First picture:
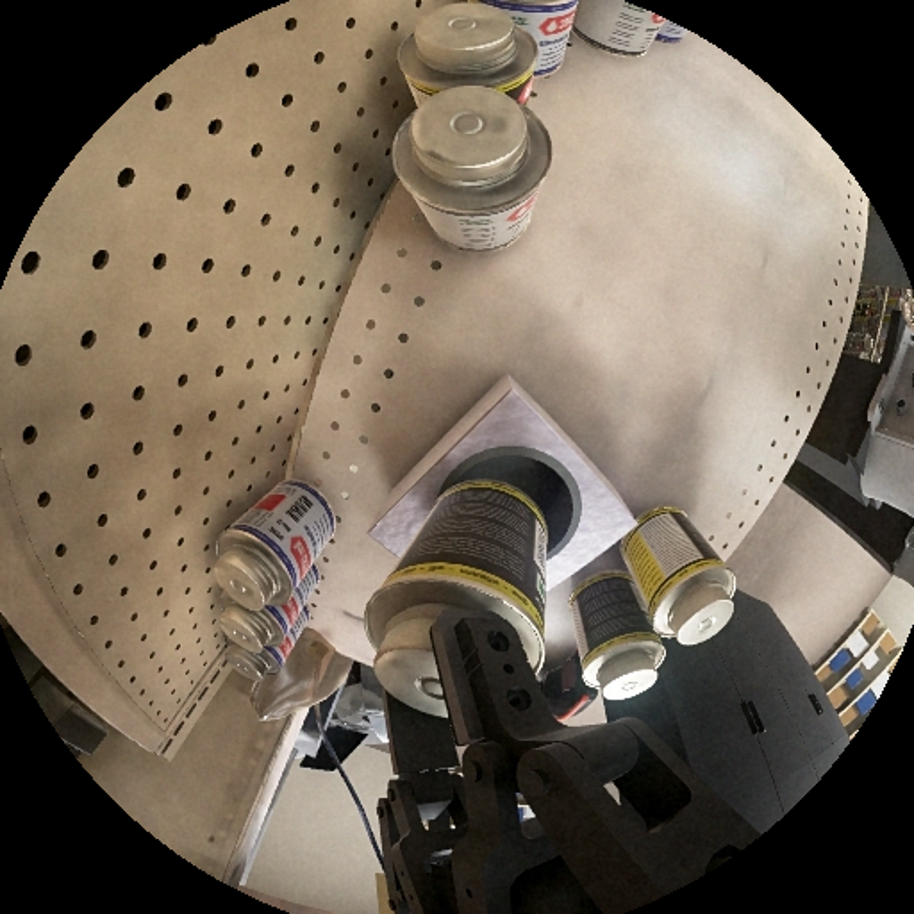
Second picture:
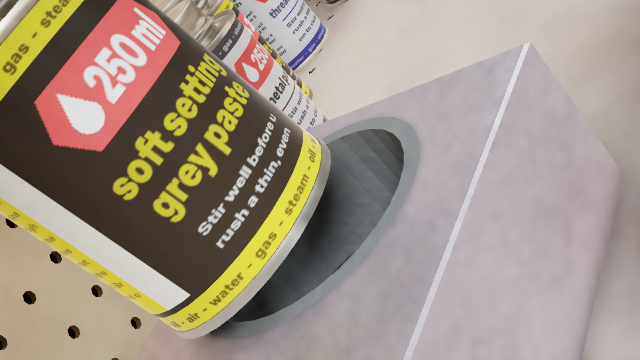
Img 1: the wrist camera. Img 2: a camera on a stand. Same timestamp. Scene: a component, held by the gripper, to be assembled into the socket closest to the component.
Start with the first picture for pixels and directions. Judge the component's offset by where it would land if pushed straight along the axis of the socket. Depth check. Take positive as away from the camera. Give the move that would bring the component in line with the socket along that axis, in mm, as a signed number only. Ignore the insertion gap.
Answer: -6.0
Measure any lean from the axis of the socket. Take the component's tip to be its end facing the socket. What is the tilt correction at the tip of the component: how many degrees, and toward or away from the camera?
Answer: 4° toward the camera
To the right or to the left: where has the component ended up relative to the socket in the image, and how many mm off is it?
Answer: To the left, 12.7 mm
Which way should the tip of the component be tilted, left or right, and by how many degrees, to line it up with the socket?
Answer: Left, 8 degrees
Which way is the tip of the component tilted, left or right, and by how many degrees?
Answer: Right, 8 degrees
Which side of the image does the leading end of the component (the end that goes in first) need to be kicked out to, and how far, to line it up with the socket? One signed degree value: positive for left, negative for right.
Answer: 8°
